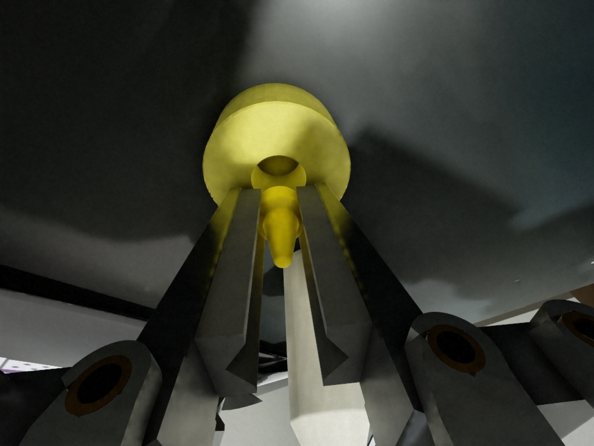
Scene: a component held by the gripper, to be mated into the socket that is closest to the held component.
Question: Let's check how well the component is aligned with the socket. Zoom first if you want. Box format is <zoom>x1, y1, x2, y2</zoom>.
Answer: <zoom>150, 110, 380, 340</zoom>
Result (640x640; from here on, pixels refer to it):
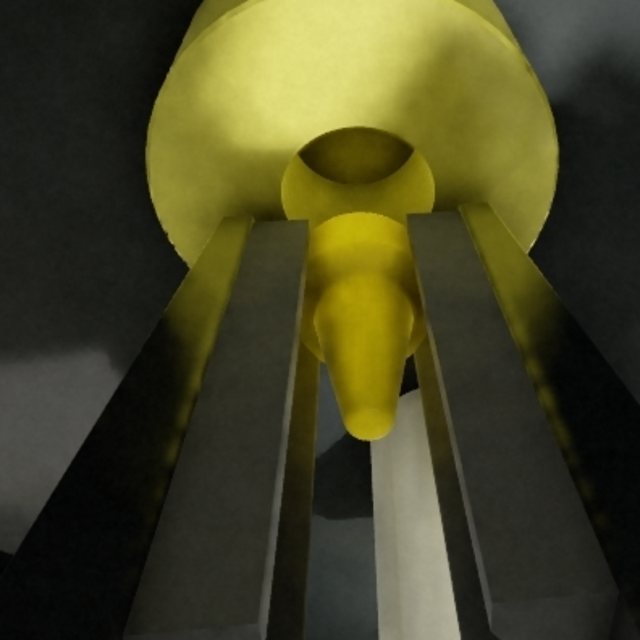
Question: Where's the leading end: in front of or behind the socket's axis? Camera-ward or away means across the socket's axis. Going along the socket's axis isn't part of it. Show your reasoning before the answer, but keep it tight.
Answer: Leading end at (361, 273), socket at (358, 197)
Gap along the axis ≈ 2.1 mm
Pushed straight in, it lands at (360, 264)
Its miss has a component of 67.2 px away from the viewer
Scale that way ≈ 5.68 px/mm
Offset = 67.2 / 5.68 = 11.8 mm
=> behind
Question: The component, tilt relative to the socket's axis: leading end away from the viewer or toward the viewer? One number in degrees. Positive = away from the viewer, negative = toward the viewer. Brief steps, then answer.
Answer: If it were straight, the component would be seen about 39° from end-on
It's seen about 27° from end-on
Its back end leans 39 - 27 = 12° toward the viewer, so its leading end points away from the viewer
=> 12
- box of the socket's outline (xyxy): [281, 126, 434, 258]
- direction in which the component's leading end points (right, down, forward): [-0.09, -0.51, 0.85]
